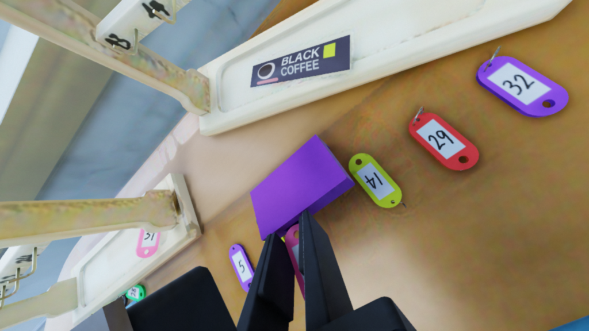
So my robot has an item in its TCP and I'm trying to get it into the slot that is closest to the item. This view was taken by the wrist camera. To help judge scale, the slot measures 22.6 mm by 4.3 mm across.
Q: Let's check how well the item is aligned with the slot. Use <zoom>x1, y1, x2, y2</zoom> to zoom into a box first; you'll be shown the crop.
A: <zoom>230, 170, 330, 270</zoom>
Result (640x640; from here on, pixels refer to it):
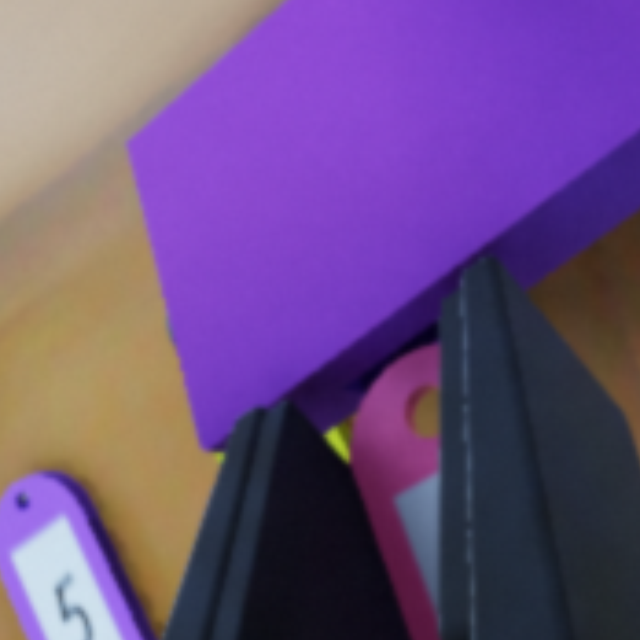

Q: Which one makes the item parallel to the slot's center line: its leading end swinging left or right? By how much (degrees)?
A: 1.2 degrees right

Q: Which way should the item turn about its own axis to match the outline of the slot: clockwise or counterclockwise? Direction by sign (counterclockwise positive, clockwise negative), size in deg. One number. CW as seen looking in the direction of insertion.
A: 16.4

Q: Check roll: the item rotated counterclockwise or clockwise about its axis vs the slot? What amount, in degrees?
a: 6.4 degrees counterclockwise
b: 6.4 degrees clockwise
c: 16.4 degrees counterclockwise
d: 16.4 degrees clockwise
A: d

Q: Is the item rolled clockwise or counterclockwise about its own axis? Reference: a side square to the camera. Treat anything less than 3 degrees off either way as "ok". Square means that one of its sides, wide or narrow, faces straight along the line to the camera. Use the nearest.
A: counterclockwise
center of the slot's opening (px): [425, 339]
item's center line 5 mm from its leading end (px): [427, 400]
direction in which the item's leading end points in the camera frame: [-0.38, -0.71, 0.60]
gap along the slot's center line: 1.6 mm
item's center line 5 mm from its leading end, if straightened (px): [426, 400]
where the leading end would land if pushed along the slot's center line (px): [404, 344]
